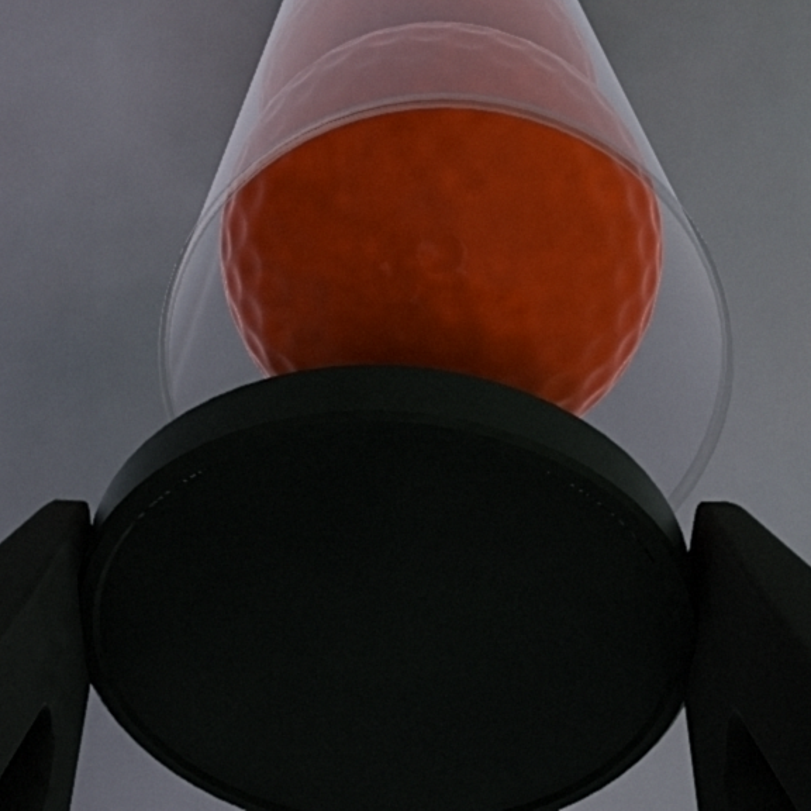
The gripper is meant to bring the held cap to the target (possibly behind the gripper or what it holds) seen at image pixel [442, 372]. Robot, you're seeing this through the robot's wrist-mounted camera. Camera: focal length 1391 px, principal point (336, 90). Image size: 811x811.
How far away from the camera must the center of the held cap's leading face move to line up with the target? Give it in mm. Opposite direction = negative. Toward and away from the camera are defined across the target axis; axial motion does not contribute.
-15.5
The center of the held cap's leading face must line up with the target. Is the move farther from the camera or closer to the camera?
closer
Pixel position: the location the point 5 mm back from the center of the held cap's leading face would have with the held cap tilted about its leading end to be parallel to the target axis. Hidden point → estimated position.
(384, 639)
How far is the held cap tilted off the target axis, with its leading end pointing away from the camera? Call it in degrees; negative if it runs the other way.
-13
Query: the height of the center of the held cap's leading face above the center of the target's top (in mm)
7.7 mm
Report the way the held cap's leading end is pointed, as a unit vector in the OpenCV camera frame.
[0.06, -0.49, 0.87]
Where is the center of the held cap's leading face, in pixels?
(385, 597)
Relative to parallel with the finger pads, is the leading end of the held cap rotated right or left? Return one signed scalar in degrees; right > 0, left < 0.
1
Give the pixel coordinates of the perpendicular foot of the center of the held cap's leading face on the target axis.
(444, 422)
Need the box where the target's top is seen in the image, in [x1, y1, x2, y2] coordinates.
[155, 97, 734, 616]
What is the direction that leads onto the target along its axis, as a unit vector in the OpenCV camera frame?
[0.05, -0.29, 0.96]
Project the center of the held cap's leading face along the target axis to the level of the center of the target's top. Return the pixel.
(386, 538)
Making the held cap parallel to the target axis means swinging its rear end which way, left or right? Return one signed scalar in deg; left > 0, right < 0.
-1
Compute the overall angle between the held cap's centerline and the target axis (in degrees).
13°
